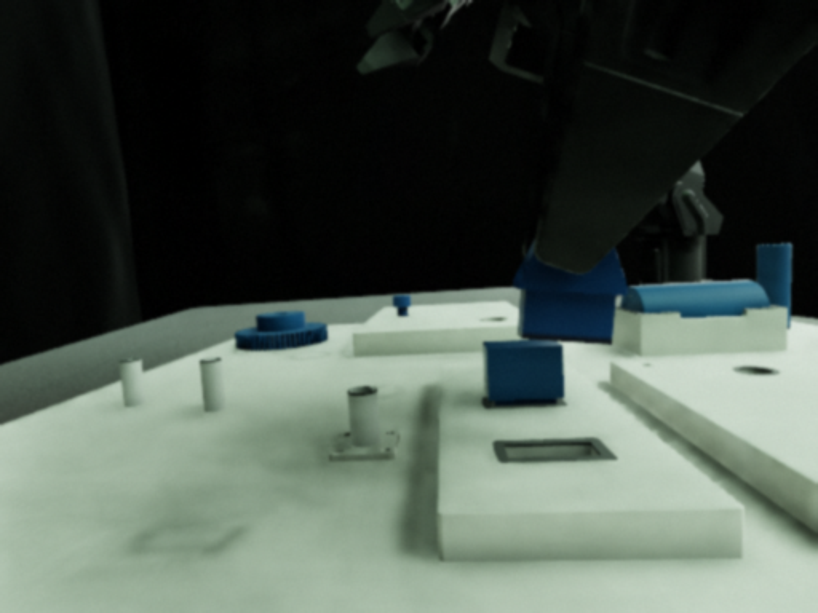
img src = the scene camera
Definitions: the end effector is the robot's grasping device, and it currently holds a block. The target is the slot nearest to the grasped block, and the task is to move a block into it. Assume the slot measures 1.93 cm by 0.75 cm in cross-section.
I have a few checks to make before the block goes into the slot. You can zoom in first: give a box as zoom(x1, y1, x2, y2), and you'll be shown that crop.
zoom(420, 250, 730, 560)
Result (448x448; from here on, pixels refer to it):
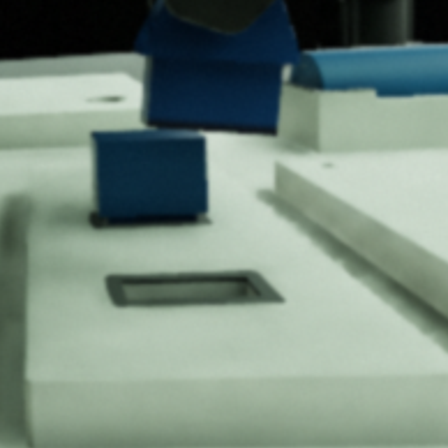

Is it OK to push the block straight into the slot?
Not yet. Swing the block's upper end 6° left and 2° toward the camera, pivoting on its leading end. Move the block 3.2 mm left and 1.4 mm toward the camera. Then push it straight in.
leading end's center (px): [206, 128]
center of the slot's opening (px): [188, 287]
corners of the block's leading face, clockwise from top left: [140, 121], [262, 129], [277, 136], [147, 127]
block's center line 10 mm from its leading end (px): [211, 60]
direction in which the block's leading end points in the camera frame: [-0.05, 0.99, 0.09]
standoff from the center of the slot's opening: 23.9 mm
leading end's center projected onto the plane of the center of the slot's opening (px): [210, 285]
